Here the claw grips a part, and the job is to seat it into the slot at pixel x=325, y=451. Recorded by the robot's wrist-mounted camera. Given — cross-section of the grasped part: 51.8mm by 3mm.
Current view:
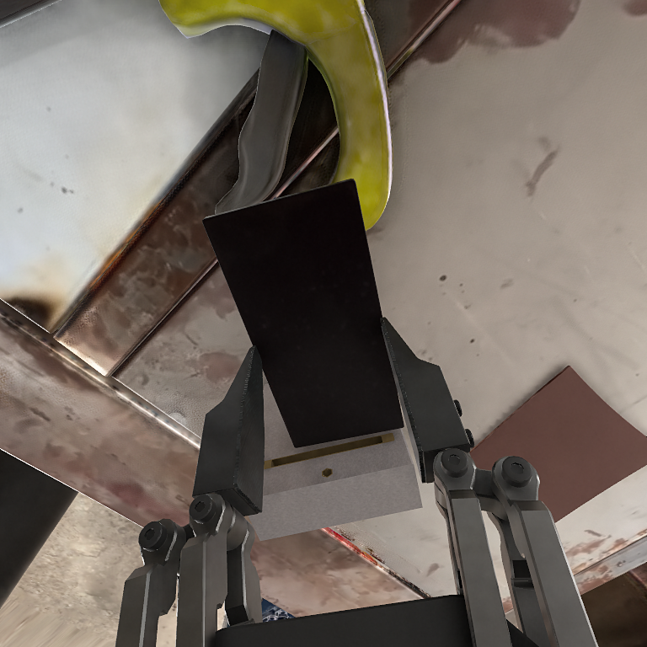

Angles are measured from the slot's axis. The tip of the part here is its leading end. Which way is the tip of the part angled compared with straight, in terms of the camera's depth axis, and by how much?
Away from the camera, 5°

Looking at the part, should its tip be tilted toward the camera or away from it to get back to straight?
toward

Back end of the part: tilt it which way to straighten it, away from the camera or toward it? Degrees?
Away from the camera, 5°

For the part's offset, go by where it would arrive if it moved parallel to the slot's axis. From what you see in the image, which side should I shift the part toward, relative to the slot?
The left

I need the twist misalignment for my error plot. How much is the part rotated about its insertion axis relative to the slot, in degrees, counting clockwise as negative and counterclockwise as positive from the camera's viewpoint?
-2°

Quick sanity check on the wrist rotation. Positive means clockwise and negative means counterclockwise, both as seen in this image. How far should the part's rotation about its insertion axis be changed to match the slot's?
-2°
